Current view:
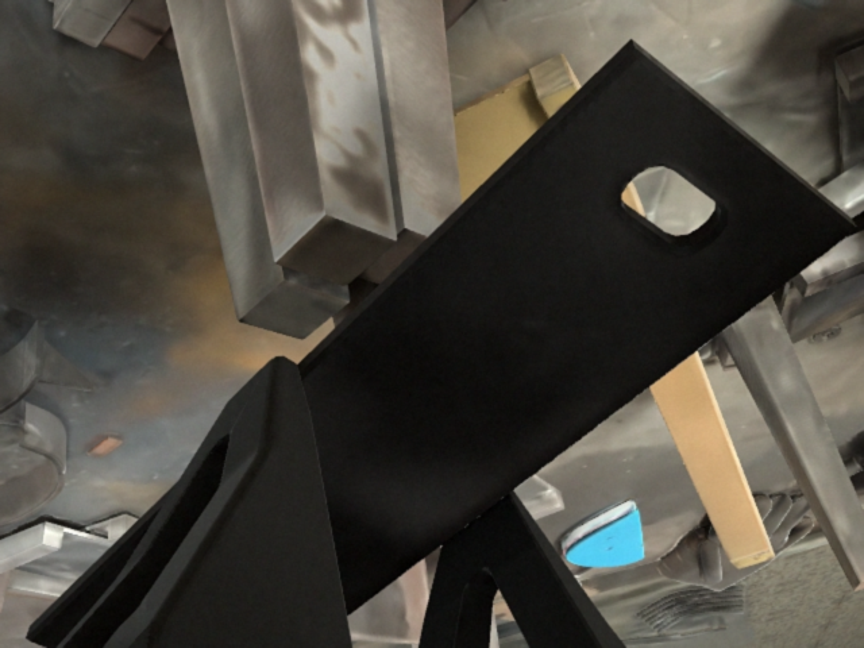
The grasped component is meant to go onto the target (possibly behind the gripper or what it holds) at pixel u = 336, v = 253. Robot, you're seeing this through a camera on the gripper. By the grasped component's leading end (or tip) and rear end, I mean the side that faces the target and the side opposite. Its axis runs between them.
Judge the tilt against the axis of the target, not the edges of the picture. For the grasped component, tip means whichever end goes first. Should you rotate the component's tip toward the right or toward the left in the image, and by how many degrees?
Toward the left, 8°
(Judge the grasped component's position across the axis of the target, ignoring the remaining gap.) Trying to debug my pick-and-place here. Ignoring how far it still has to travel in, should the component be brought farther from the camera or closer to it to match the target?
Closer
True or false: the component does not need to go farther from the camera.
True
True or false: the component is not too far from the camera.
False
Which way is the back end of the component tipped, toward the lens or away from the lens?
Toward the lens
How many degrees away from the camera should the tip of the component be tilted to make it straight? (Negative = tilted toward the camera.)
-20°
